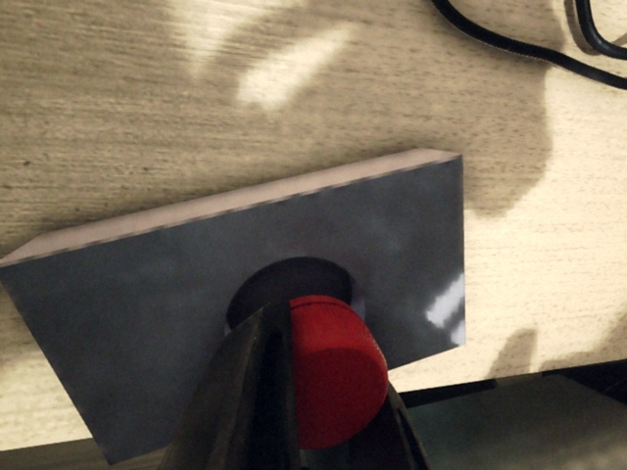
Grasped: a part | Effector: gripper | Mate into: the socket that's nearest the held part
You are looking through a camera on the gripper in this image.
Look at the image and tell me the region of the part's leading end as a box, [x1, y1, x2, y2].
[246, 294, 365, 398]

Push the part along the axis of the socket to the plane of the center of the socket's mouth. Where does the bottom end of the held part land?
(305, 340)

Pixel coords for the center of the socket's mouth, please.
(298, 322)

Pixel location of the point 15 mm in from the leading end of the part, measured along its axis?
(324, 393)

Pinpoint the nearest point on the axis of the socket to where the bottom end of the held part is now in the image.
(301, 330)

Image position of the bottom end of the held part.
(308, 349)

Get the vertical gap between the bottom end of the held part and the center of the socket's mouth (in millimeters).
4 mm

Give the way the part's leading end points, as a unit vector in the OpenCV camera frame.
[-0.24, -0.31, 0.92]

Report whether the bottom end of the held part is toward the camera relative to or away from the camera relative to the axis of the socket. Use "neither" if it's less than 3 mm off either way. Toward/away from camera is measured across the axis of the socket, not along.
away

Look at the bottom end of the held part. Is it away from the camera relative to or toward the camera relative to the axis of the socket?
away

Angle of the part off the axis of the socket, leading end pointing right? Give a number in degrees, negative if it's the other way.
0

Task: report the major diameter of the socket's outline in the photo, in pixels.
144 px

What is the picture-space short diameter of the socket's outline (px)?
119 px
